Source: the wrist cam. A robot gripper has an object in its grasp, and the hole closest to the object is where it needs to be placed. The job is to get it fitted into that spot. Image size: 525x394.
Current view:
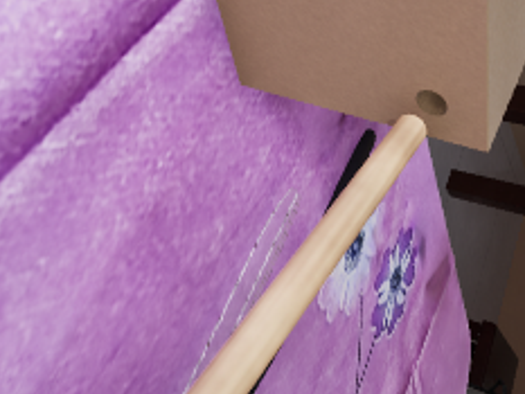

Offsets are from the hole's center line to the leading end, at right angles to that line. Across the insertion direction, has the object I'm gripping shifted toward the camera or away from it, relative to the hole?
It has shifted away from the camera.

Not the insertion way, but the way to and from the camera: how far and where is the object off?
5.9 mm too far from the camera

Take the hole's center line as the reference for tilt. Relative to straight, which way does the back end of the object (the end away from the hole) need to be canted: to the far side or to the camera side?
Far side

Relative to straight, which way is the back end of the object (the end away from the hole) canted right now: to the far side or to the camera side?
Camera side

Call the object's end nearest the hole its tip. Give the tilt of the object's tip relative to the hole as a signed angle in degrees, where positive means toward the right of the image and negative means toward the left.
+5°

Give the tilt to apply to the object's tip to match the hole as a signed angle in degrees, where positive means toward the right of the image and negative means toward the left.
-5°

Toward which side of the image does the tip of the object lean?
Right

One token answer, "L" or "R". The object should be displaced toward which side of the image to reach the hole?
R
